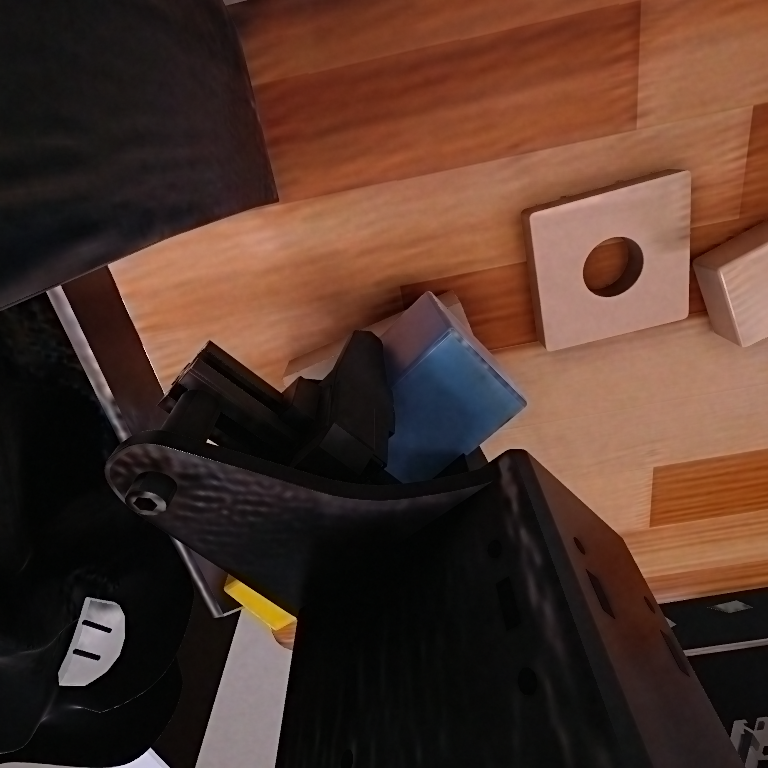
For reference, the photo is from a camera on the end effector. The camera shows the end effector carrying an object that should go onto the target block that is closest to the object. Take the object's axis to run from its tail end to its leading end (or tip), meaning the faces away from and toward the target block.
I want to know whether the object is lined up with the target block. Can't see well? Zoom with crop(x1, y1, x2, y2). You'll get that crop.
crop(180, 200, 600, 620)
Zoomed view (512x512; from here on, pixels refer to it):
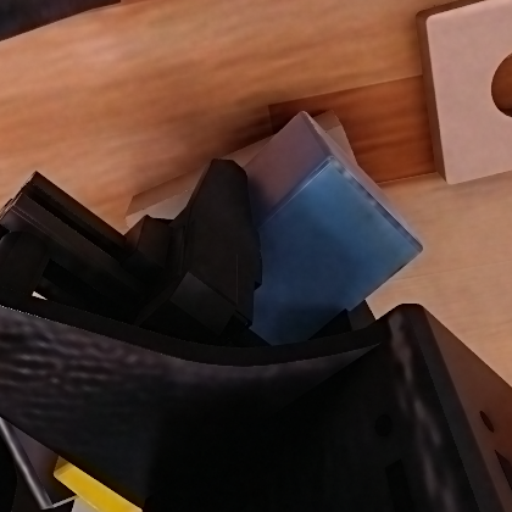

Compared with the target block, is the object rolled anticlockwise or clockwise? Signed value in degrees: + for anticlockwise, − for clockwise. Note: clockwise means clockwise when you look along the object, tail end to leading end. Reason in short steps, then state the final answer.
Across its leading end, its midline runs from [167, 314] to [344, 150]
Matched to the target block, that would run from [139, 285] to [368, 186]
So it's rolled about 21° anticlockwise
So: 21

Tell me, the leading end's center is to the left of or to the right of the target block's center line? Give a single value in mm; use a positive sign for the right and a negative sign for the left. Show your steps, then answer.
Leading end at [251, 237], target block at [252, 220]
Gap along the axis ≈ 10.4 mm
Pushed straight on, it lands at [250, 218]
Its miss has a component of 2.1 px to the left
Scale that way ≈ 3.89 px/mm
Offset = 2.1 / 3.89 = 0.5 mm
So: -0.5

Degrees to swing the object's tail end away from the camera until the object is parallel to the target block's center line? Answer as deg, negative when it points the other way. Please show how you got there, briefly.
Leading end at [251, 237]
20 mm back along its center line: [260, 282]
If it were straight, that would be at [253, 280]
The difference has a component of 2.1 px further from the camera
At about 4.08 px/mm, that's 2.1 / 4.08 = 0.5 mm
Its tail end leans asin(0.5 / 20) = 1° that way, so its leading end points nearer to the camera
So: -1

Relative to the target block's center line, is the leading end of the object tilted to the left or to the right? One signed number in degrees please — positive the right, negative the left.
-4

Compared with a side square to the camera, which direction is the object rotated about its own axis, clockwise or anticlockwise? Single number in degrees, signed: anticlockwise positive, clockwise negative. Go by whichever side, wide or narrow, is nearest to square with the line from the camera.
35
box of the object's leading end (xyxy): [122, 107, 383, 344]
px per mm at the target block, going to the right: 3.9
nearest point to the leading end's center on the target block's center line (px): [253, 238]
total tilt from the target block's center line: 5°
